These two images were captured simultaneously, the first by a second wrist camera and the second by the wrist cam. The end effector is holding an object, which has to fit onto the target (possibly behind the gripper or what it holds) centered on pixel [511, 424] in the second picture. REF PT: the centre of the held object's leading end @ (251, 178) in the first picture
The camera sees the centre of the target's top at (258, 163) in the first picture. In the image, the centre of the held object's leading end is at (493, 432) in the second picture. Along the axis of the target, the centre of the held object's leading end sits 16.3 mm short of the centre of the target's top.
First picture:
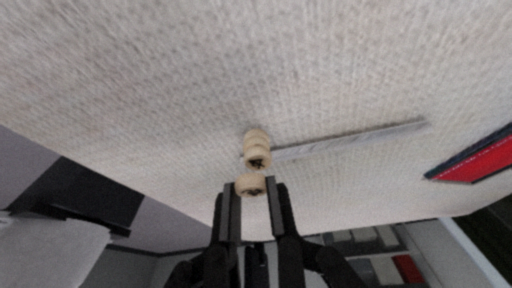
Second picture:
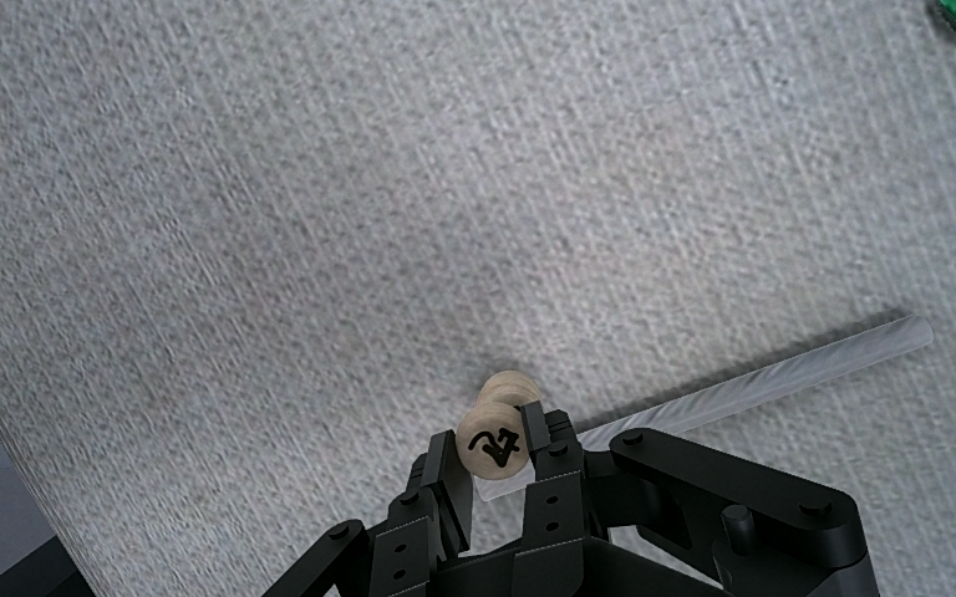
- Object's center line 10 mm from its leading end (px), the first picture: (252, 191)
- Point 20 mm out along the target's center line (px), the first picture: (259, 184)
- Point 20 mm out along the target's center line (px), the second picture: (512, 444)
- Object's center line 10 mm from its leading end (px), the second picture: (494, 447)
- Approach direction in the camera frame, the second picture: [0.04, -0.14, 0.99]
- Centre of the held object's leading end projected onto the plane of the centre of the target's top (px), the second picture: (494, 416)
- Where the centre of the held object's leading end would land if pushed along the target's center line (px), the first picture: (250, 161)
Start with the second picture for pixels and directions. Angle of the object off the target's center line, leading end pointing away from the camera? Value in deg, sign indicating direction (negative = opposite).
-7
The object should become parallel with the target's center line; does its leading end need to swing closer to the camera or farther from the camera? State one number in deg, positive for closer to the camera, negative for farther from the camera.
-7
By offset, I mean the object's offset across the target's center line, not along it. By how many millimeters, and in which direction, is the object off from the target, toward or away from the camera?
2.7 mm toward the camera
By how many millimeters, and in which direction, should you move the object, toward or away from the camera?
2.7 mm away from the camera
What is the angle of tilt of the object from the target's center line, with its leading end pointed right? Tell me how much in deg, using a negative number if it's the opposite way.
-3
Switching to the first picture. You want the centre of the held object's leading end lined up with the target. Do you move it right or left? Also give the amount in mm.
Right, 6.0 mm
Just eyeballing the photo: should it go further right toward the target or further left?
It should go further right.
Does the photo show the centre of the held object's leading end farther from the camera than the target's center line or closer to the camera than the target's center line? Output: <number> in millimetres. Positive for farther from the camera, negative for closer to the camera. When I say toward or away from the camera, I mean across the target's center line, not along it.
-3.5
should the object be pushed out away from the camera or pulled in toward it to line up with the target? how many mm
pushed out away from the camera, 3.5 mm
